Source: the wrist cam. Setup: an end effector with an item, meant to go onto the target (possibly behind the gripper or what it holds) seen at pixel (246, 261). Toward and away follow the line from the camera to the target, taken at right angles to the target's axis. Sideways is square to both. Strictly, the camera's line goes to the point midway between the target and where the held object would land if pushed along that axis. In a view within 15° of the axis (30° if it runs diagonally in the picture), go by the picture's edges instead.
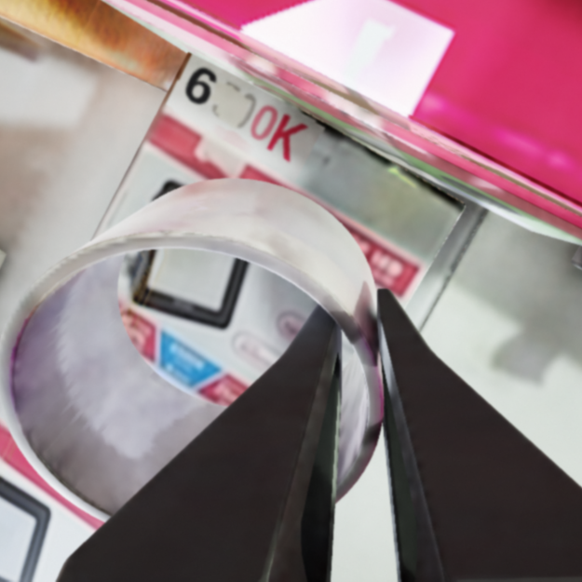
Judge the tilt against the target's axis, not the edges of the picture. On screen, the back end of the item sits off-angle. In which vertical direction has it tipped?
Down
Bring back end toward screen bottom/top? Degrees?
Toward screen top, 18.6°
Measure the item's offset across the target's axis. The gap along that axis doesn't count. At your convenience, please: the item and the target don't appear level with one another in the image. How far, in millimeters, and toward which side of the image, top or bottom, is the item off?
Toward the bottom, 13.2 mm
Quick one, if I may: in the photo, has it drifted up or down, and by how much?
Down, 13.2 mm
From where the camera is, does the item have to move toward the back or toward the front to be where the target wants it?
back
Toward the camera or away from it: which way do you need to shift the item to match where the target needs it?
Away
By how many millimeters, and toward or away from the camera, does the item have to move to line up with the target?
0.8 mm away from the camera.
